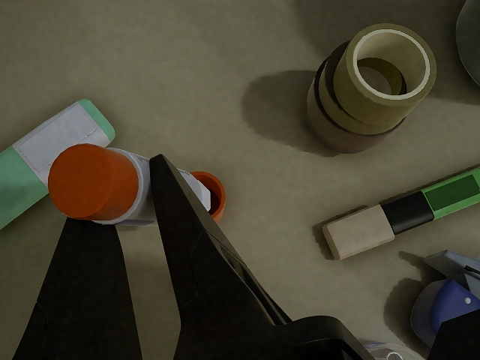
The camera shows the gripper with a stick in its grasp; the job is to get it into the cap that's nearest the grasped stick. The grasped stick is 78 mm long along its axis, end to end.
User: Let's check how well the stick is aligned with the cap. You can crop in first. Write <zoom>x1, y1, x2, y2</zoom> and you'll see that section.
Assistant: <zoom>70, 100, 230, 260</zoom>
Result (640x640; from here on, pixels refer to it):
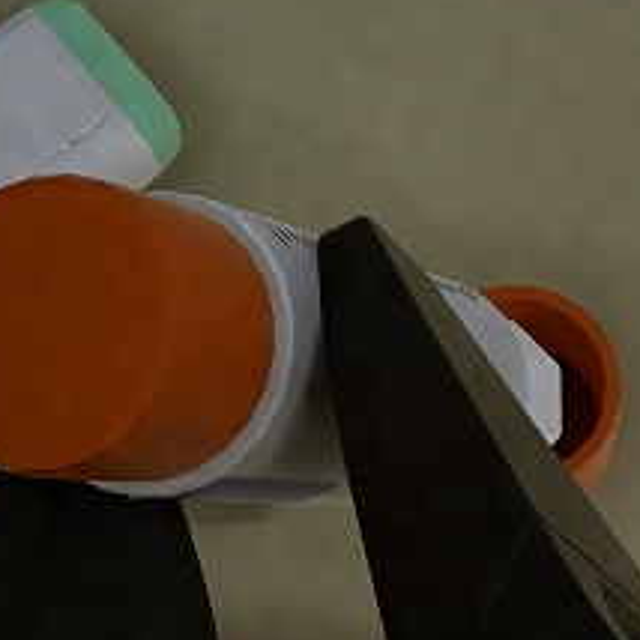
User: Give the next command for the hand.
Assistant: Swing the stick's upper end 18° right and 10° toward the top of the picture, pivoting on its lower end. Shift the stick 2.9 mm right and 3.2 mm toward the top of the picture. Then slide it straight in.
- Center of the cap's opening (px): (514, 386)
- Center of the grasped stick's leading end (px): (483, 403)
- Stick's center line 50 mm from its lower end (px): (250, 361)
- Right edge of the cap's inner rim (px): (606, 388)
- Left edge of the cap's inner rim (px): (422, 384)
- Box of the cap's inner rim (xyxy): [423, 299, 605, 475]
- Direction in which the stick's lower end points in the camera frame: [0.25, 0.10, 0.96]
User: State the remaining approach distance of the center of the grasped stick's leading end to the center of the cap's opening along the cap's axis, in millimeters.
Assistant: Hard to tell from nearly end-on: probably 0 to 10 mm. A look from the side would help.
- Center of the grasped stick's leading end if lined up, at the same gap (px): (514, 371)
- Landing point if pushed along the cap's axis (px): (484, 417)
